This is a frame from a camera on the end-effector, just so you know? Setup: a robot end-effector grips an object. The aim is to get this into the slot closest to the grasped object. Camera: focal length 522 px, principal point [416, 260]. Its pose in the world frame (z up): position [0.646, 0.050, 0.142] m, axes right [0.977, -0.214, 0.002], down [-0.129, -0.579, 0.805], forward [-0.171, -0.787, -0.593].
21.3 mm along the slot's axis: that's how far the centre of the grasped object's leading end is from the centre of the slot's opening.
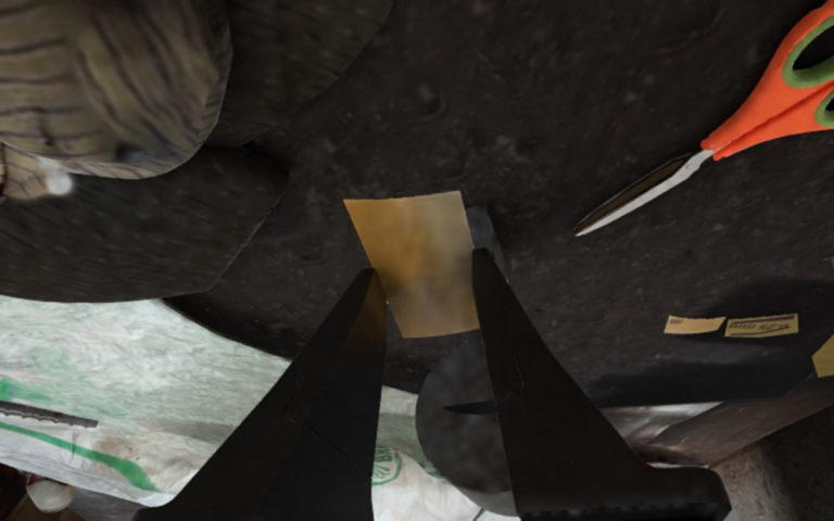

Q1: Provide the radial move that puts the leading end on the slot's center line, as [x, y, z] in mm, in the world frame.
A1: [6.8, 0.8, 15.5]

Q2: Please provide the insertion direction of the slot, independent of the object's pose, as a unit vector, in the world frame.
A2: [0.12, -0.99, 0.00]

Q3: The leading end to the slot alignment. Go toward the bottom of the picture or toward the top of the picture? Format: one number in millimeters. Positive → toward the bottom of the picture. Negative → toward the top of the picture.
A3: +15

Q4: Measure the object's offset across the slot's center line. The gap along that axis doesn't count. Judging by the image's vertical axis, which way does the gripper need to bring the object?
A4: Down

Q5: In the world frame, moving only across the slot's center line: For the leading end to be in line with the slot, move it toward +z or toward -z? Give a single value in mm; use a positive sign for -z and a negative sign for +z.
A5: -15

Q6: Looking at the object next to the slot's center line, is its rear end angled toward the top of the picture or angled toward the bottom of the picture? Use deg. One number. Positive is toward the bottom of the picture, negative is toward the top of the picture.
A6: -18

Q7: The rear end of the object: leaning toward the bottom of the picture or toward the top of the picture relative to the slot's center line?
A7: Up
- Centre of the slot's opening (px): [491, 407]
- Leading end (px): [448, 334]
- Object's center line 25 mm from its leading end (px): [421, 269]
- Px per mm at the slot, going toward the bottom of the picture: 3.2
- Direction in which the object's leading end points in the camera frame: [0.32, 0.78, 0.54]
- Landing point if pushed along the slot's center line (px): [466, 363]
